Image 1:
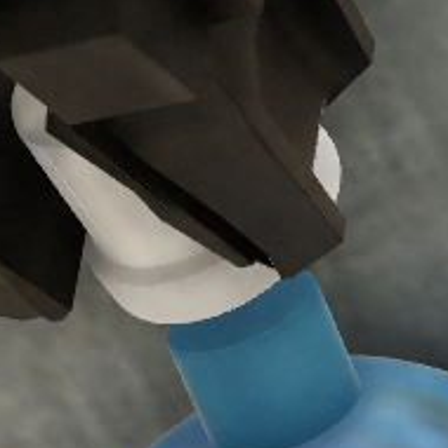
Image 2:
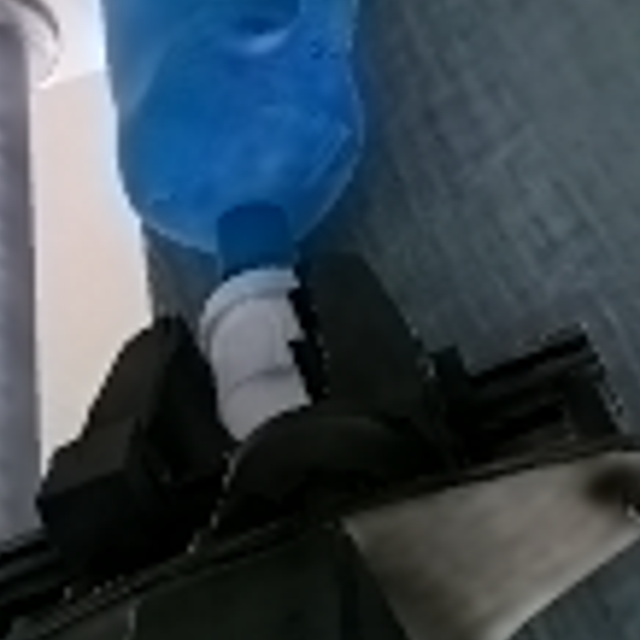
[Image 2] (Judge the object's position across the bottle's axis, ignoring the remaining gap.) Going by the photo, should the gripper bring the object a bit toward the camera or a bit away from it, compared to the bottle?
A bit toward the camera, 2.6 mm.

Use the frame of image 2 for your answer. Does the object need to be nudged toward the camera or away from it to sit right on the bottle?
Toward it

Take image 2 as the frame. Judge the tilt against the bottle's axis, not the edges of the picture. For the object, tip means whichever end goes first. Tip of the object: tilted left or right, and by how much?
Right by 3°

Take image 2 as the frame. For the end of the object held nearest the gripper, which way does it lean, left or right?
left

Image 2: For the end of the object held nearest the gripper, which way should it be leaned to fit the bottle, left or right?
right

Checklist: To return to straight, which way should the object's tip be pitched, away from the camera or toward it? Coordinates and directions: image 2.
The tip should be pitched 18° toward the camera.

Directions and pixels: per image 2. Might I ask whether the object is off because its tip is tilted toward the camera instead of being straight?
No
